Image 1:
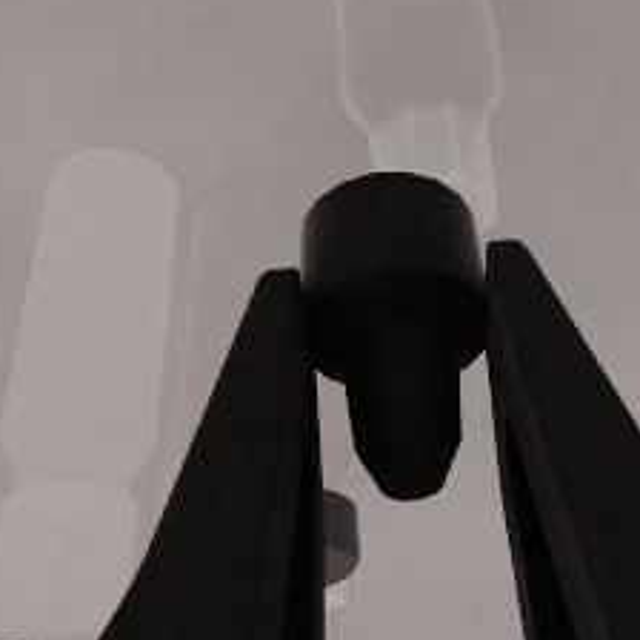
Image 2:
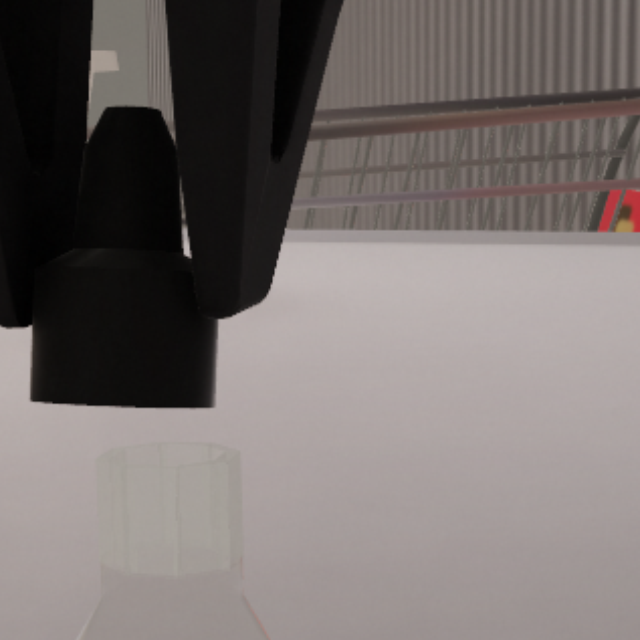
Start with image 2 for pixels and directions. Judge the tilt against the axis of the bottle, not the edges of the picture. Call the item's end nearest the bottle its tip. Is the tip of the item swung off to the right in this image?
No.
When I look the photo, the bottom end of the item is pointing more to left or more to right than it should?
left
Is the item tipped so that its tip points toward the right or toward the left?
Its tip points toward the left.
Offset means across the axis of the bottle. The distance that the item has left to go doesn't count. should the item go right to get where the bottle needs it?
yes
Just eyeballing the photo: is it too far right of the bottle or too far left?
It's too far left.
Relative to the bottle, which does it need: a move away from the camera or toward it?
toward
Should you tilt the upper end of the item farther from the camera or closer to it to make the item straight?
closer
